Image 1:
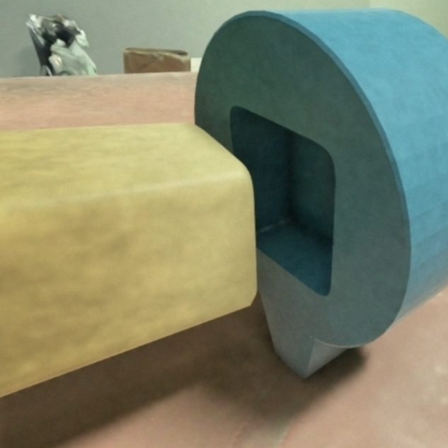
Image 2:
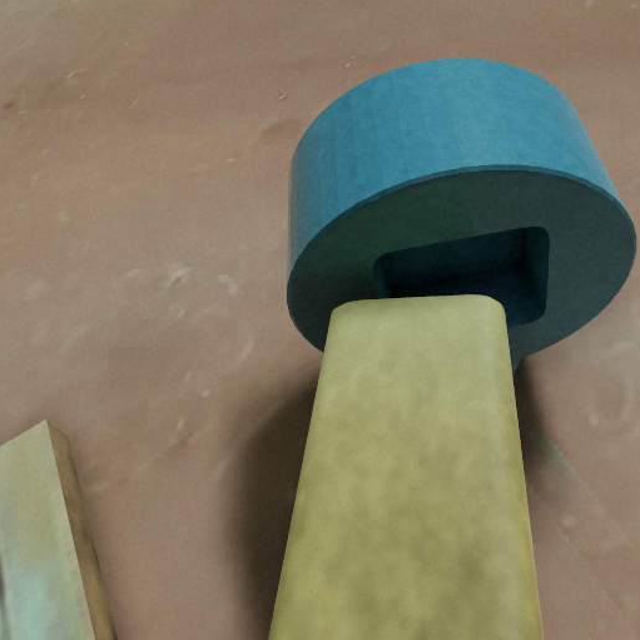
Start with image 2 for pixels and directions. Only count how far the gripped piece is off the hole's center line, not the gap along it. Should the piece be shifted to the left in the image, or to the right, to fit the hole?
It should be shifted to the right.
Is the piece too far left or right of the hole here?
left
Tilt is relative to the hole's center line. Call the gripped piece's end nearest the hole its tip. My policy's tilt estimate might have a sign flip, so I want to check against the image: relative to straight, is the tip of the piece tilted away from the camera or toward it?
The tip is tilted away from the camera.
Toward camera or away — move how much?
4.5 mm toward the camera.
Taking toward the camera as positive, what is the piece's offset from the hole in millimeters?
-4.5 mm
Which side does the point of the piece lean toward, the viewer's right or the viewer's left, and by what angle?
The viewer's right, 9°
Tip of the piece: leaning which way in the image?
Right
